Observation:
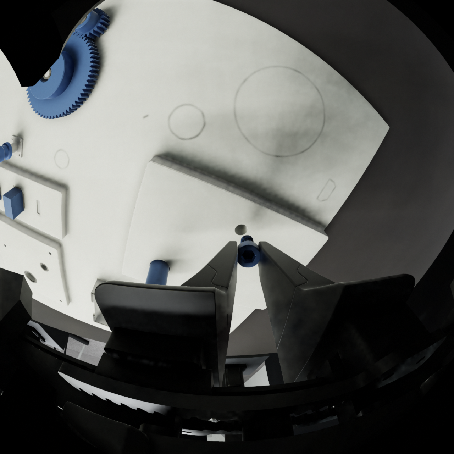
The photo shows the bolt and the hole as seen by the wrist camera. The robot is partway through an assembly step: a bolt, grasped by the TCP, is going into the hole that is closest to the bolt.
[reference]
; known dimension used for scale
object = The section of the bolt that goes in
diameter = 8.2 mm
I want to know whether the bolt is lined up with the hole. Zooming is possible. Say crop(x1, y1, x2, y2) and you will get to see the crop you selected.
crop(200, 210, 300, 310)
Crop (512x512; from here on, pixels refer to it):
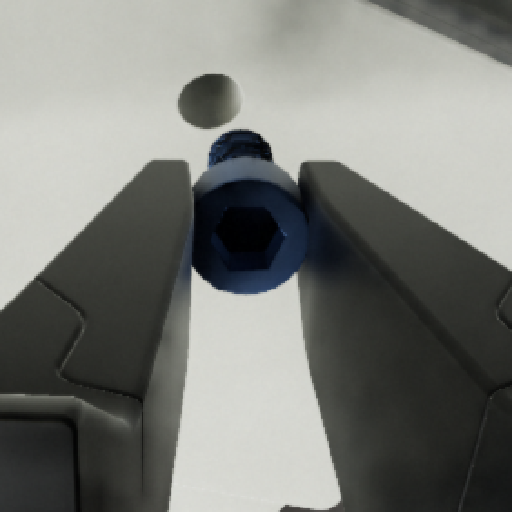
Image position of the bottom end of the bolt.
(240, 158)
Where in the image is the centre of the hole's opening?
(211, 102)
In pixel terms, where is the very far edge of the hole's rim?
(217, 127)
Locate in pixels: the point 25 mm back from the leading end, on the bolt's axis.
(246, 227)
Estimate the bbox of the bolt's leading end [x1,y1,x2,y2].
[207, 127, 272, 189]
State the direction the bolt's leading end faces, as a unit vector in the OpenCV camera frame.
[0.07, -0.22, 0.97]
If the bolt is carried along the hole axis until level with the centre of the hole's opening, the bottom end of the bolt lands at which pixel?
(222, 94)
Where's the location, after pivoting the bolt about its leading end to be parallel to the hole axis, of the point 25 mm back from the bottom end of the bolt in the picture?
(278, 298)
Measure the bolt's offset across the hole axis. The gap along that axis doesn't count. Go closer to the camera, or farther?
Farther.
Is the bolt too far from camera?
No
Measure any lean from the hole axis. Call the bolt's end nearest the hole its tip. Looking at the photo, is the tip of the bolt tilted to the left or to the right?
To the right.
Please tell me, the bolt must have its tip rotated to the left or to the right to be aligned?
To the left.
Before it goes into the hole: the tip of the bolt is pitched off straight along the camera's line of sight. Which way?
Away from the lens
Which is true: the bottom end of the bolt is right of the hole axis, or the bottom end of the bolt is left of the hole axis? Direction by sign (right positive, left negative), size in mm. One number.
1.8
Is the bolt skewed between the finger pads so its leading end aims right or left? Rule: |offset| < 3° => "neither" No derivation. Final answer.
Right
